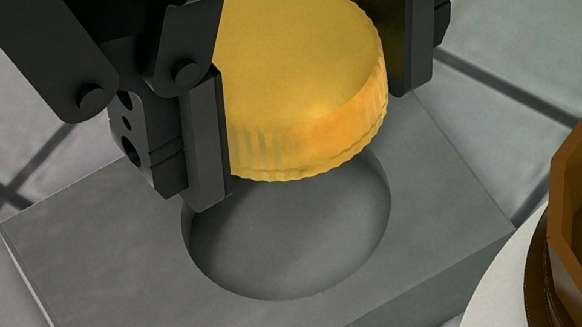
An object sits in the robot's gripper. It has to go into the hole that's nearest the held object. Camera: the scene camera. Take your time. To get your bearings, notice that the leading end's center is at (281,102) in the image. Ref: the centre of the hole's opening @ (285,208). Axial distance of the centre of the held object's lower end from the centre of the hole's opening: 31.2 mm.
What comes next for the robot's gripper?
Swing the object's upper end 6.5° to the left and 6.4° toward the viewer, pivoting on its leading end. Shift the object 0.5 cm to the left and 0.2 cm toward the viewer. Then slide it straight in.
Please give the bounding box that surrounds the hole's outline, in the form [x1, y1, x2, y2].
[181, 120, 390, 300]
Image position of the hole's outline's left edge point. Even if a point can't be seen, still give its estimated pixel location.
(183,239)
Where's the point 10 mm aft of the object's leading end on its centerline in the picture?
(277,64)
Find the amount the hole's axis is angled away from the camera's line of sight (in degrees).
34.0°
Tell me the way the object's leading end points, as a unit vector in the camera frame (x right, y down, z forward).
[0.09, 0.66, 0.74]
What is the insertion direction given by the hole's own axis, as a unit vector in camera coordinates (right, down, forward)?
[0.18, 0.55, 0.82]
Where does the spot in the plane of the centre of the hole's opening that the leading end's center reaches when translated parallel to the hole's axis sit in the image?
(308,192)
